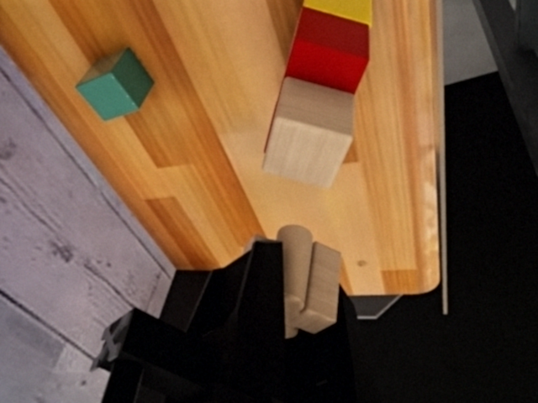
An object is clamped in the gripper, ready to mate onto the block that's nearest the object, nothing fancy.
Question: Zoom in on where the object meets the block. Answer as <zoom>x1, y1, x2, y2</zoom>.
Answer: <zoom>160, 60, 430, 330</zoom>
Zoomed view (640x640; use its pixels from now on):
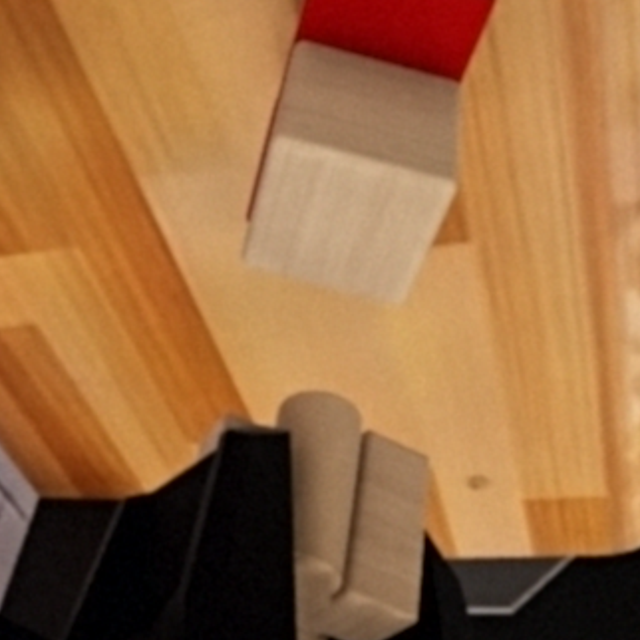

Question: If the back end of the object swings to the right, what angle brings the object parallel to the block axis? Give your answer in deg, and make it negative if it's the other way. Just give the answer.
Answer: 1

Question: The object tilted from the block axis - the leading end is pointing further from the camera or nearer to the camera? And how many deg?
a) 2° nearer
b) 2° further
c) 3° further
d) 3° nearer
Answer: a

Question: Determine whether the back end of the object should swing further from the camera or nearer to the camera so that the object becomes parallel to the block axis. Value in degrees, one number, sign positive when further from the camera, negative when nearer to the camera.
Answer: -2

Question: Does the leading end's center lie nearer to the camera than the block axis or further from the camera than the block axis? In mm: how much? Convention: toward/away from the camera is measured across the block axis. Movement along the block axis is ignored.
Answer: Further, 13.1 mm

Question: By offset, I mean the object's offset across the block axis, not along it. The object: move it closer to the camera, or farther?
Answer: Closer

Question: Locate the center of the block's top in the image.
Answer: x=342, y=231

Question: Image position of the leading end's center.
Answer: x=313, y=448

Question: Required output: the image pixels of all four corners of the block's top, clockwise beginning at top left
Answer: x=272, y=139, x=459, y=187, x=402, y=310, x=238, y=269

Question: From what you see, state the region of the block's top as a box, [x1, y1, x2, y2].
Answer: [238, 139, 459, 310]

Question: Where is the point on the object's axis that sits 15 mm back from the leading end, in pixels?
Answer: x=298, y=537

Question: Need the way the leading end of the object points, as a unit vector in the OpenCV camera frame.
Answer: [0.17, -0.75, 0.63]

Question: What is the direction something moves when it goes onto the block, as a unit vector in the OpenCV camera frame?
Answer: [0.15, -0.74, 0.66]

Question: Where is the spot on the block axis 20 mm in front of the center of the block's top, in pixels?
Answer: x=329, y=321

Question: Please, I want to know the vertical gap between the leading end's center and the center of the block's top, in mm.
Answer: 34.0 mm

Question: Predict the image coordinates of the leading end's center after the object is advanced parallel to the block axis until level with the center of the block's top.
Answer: x=336, y=287
